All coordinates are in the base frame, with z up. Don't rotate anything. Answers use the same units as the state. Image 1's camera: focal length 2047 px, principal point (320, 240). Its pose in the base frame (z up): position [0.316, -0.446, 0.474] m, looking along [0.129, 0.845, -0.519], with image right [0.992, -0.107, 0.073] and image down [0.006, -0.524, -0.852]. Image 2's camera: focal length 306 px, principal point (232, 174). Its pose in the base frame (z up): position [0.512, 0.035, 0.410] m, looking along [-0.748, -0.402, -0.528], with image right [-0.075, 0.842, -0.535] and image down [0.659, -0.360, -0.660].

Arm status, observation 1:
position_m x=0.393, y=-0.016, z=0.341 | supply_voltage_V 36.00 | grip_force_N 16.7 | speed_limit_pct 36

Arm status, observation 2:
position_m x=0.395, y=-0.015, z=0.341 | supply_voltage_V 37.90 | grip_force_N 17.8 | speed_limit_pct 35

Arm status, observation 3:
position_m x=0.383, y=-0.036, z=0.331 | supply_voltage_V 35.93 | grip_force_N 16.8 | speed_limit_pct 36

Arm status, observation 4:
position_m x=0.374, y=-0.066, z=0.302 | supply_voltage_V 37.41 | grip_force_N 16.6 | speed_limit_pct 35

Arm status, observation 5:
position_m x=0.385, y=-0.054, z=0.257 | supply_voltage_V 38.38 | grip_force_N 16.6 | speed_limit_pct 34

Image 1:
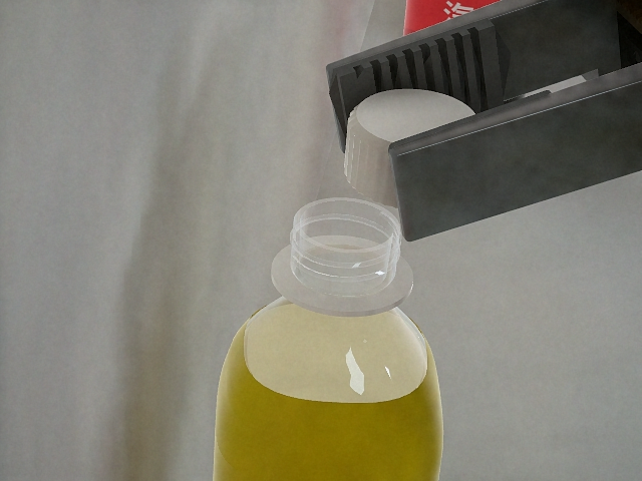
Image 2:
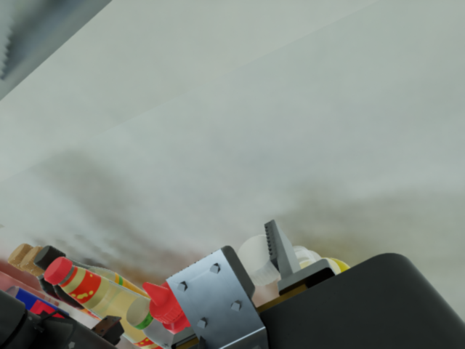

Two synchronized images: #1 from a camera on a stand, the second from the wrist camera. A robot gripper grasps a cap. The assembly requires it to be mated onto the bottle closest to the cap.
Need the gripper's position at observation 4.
x=0.374, y=-0.066, z=0.302
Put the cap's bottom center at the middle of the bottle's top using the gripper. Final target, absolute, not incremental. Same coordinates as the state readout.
x=0.374, y=-0.041, z=0.237
